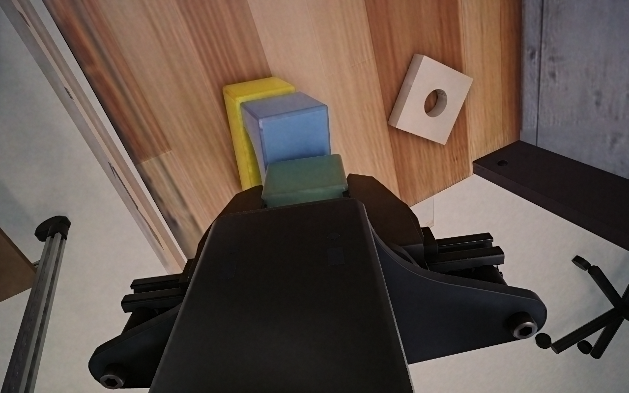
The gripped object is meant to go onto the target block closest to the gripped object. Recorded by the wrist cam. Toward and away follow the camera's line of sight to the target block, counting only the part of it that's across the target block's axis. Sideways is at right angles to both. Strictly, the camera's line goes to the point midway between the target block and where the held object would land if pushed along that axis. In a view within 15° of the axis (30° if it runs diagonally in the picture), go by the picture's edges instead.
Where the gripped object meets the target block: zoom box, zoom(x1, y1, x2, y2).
zoom(160, 80, 430, 350)
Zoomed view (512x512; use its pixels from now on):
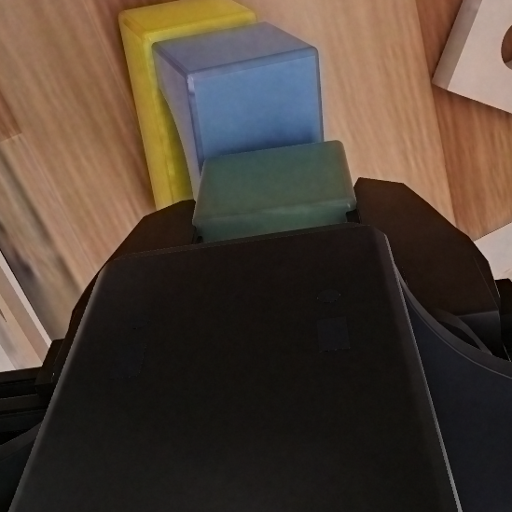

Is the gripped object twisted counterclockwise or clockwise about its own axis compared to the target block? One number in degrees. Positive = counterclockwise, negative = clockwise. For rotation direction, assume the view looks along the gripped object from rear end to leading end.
3.0

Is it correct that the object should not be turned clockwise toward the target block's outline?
No

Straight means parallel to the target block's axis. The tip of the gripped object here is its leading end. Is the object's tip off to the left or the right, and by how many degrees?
The right, 17.6°

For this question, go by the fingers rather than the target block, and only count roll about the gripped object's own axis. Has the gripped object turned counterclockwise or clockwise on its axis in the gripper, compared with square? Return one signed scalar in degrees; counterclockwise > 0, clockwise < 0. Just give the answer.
-0.6
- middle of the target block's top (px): (268, 192)
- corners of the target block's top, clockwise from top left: (185, 74), (320, 46), (335, 287), (222, 323)
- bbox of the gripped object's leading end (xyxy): [202, 136, 355, 271]
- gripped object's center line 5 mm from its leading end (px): (282, 218)
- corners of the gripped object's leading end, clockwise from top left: (202, 155), (342, 136), (355, 255), (226, 271)
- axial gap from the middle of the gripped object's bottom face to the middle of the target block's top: 7 mm
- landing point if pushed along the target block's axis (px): (269, 193)
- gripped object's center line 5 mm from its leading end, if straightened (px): (291, 216)
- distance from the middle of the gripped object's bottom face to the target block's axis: 0 mm
